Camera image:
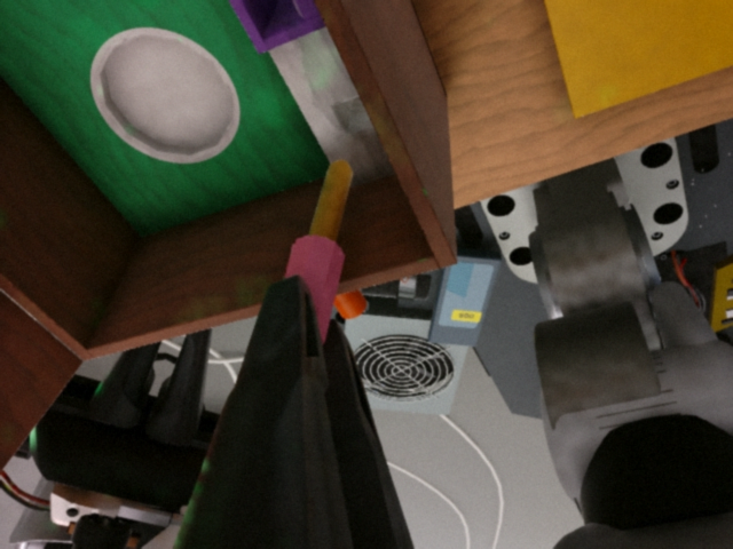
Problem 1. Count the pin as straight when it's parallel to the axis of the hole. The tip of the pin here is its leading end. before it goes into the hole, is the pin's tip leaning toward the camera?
yes
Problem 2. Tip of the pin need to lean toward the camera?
No
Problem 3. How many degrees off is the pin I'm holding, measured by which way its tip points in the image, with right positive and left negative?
4°
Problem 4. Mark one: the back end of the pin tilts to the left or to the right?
left
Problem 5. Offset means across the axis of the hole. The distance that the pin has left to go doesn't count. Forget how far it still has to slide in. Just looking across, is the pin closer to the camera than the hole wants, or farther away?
farther away
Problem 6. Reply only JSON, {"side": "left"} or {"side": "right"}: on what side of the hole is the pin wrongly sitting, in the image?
{"side": "left"}
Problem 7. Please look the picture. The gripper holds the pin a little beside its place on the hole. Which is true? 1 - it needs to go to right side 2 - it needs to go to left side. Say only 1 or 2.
1
